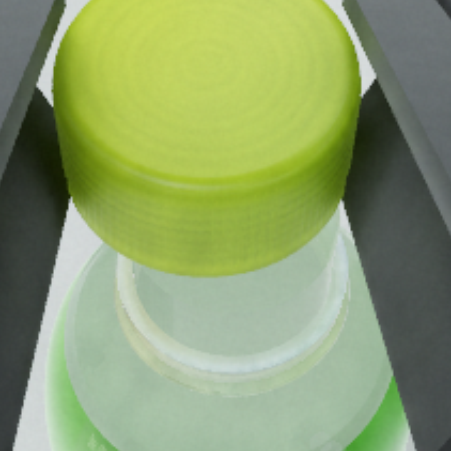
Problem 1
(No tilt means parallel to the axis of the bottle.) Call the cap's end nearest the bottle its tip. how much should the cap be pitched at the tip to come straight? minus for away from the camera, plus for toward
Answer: -3°

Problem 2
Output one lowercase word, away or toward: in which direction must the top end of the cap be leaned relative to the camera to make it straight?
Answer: toward

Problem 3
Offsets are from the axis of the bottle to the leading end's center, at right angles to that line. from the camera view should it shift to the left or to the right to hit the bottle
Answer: to the right

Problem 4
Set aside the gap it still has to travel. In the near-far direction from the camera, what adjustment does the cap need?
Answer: Move it farther from the camera.
